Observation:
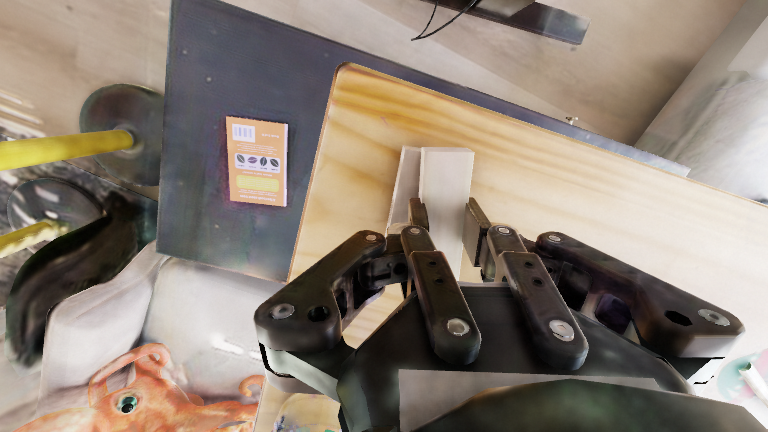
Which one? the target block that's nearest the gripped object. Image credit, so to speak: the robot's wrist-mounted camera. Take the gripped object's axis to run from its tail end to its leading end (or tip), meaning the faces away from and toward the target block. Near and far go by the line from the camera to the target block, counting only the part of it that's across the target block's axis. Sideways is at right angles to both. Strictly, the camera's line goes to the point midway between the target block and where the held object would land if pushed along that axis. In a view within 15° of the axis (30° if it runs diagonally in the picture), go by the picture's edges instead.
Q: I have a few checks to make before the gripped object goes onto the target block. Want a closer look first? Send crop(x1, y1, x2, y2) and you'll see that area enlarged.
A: crop(310, 100, 560, 350)
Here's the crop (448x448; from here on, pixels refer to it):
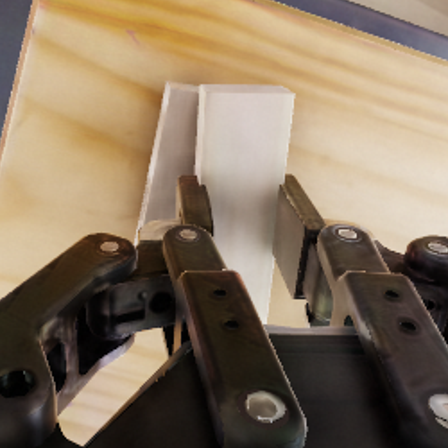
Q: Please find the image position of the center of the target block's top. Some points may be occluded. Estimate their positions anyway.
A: (184, 208)
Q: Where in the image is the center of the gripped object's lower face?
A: (230, 202)
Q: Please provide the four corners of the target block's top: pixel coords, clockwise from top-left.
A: (170, 86), (250, 100), (196, 313), (126, 303)
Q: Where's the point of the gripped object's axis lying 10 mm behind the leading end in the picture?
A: (235, 213)
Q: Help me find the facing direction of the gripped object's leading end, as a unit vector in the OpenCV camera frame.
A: [0.01, -0.36, 0.93]
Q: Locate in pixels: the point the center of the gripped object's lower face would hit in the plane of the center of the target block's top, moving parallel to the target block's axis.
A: (230, 200)
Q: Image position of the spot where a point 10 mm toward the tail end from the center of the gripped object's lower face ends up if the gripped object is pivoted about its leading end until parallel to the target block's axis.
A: (237, 213)
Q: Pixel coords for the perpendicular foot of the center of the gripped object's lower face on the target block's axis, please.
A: (184, 210)
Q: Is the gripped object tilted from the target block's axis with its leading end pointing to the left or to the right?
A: Right
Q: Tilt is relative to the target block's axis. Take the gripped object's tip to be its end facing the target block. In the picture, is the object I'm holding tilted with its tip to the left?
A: No
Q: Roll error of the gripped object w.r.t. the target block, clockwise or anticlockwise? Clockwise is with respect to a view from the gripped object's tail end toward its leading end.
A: Anticlockwise
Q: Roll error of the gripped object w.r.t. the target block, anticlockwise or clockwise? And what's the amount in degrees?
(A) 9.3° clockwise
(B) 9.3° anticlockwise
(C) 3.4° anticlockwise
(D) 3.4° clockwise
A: B
